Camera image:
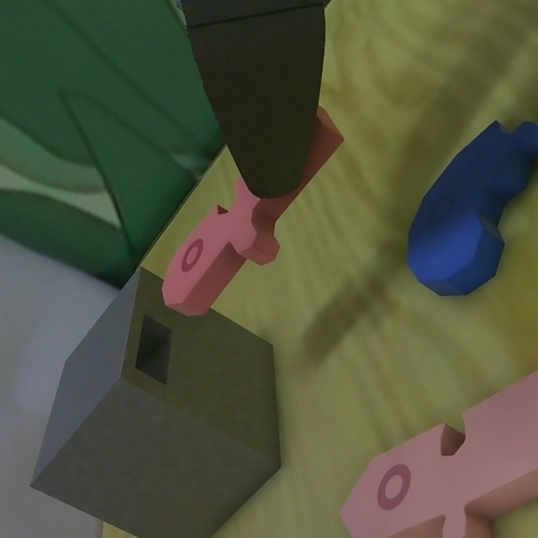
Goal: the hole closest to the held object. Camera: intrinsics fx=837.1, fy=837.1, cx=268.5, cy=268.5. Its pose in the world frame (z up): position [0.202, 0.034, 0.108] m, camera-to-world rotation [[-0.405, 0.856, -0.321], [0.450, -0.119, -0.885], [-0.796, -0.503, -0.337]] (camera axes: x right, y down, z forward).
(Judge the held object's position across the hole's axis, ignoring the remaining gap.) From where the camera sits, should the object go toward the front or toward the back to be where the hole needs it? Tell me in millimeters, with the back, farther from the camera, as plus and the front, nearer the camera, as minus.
-2.9 mm

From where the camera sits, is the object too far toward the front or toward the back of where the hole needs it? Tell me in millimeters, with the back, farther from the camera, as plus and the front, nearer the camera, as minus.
+2.9 mm

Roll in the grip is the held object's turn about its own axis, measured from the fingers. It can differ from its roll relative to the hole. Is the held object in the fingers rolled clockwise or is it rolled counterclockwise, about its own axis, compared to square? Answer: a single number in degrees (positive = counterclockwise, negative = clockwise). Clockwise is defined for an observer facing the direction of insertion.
+8.1

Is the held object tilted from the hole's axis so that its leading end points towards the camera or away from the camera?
Towards

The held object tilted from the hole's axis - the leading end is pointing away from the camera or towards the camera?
Towards

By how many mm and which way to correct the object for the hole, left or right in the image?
4.1 mm right

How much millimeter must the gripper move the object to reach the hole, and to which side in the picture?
4.1 mm to the right

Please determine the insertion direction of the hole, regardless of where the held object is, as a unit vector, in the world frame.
[0.72, -0.70, 0.00]

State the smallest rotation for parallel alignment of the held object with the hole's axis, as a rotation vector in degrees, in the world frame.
[0, 0, -3]

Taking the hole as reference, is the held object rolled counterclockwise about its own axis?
Yes
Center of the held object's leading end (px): (173, 302)
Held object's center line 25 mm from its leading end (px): (227, 235)
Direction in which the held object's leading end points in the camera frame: [-0.61, 0.72, 0.34]
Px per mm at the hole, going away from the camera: 1.9
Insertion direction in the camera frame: [-0.60, 0.70, 0.39]
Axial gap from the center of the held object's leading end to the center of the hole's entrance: 13.4 mm
